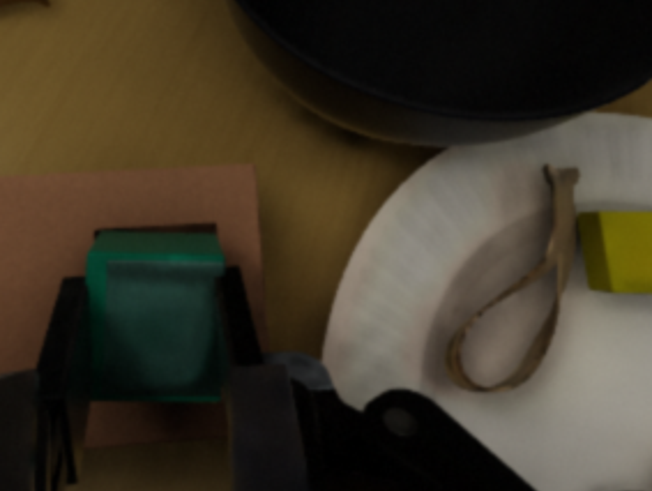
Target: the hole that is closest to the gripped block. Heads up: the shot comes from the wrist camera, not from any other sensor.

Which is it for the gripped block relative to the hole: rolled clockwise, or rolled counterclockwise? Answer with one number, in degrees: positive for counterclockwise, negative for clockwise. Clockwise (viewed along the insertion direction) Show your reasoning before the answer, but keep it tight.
Across its leading end, its midline runs from (97, 292) to (215, 295)
Matched to the hole, that would run from (97, 297) to (215, 290)
So it's rolled about 5° clockwise
So: -5
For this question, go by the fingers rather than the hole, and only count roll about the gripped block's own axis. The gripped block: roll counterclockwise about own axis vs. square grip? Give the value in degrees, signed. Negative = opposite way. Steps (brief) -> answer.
Across its leading end, its midline runs from (97, 292) to (215, 295)
Square in the fingers, that would run from (97, 298) to (215, 289)
So it's rolled about 6° clockwise
So: -6
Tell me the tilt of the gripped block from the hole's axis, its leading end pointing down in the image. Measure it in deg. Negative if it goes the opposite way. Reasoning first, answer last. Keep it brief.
Leading end at (156, 293)
20 mm back along its center line: (154, 320)
If it were straight, that would be at (156, 307)
The difference has a component of 12.9 px down in the image
At about 4.29 px/mm, that's 12.9 / 4.29 = 3.0 mm
Its rear end leans asin(3.0 / 20) = 9° that way, so its leading end points up in the image
So: -9
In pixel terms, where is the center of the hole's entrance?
(158, 292)
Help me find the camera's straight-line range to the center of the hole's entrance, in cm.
16.7 cm
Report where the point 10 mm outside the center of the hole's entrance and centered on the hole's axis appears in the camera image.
(158, 299)
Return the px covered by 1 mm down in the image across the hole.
3.6
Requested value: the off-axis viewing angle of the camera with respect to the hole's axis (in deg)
9
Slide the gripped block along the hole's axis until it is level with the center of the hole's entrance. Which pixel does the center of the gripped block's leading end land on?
(156, 291)
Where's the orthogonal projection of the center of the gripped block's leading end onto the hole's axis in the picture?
(158, 295)
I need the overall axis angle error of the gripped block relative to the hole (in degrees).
9
